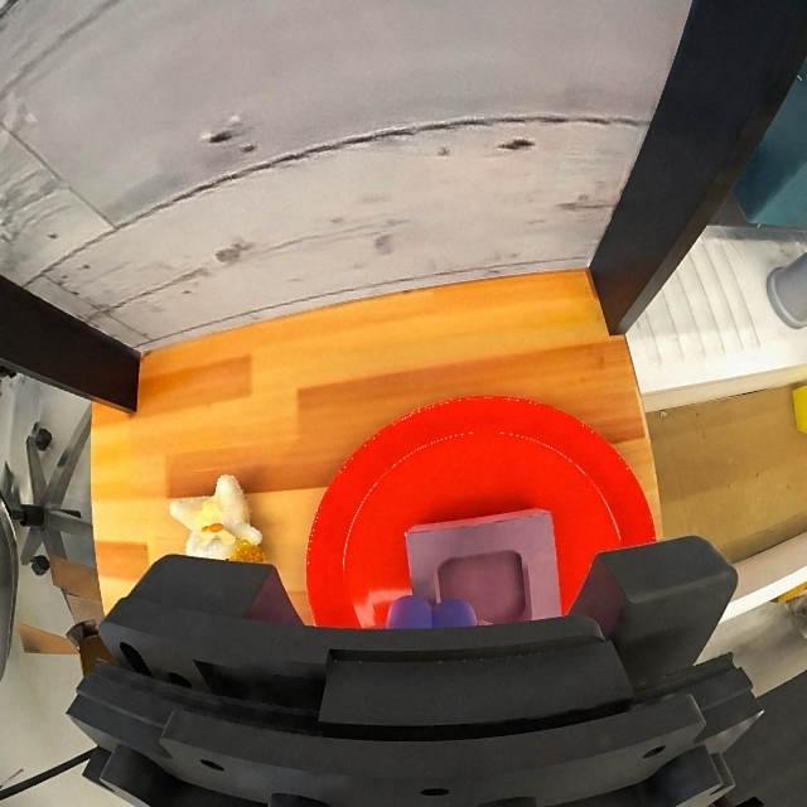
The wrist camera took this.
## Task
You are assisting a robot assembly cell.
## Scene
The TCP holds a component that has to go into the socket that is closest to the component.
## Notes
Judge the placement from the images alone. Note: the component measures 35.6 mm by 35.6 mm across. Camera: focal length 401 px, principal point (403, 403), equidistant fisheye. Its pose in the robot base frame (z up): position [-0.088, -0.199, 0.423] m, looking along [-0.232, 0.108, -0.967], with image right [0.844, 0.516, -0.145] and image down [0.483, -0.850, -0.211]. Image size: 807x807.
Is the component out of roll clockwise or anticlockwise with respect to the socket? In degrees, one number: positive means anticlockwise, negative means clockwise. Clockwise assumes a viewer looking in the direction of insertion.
-13

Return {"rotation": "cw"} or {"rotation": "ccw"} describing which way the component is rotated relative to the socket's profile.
{"rotation": "cw"}

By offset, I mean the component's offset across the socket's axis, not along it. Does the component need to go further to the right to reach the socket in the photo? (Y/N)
Y

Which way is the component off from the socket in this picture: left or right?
left

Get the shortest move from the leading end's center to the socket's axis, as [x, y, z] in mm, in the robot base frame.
[12.5, 23.6, 0.0]

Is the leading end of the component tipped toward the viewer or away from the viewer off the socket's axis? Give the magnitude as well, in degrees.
toward, 6°

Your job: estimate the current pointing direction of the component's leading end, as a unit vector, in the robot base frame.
[-0.14, 0.04, -0.99]

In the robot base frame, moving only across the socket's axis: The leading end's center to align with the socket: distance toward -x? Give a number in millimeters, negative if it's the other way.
-12.5

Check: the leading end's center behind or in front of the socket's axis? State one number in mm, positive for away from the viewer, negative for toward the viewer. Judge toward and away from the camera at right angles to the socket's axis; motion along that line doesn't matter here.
14.3

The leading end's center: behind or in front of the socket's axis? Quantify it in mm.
behind, 14.3 mm

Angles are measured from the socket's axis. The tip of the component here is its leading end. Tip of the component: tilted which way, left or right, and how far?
6° to the left

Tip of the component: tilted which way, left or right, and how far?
6° to the left

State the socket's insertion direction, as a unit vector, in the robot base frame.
[0.00, 0.00, -1.00]

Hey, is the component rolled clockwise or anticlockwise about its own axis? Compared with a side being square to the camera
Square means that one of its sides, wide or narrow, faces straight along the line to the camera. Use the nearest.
clockwise

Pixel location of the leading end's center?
(429, 633)

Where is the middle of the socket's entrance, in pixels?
(483, 598)

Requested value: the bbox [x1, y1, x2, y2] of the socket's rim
[431, 546, 533, 645]

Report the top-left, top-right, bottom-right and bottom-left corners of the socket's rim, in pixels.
(431, 559), (525, 546), (533, 633), (442, 645)

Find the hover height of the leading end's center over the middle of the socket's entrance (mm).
9.6 mm

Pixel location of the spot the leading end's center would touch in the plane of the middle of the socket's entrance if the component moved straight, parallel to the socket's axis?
(431, 626)
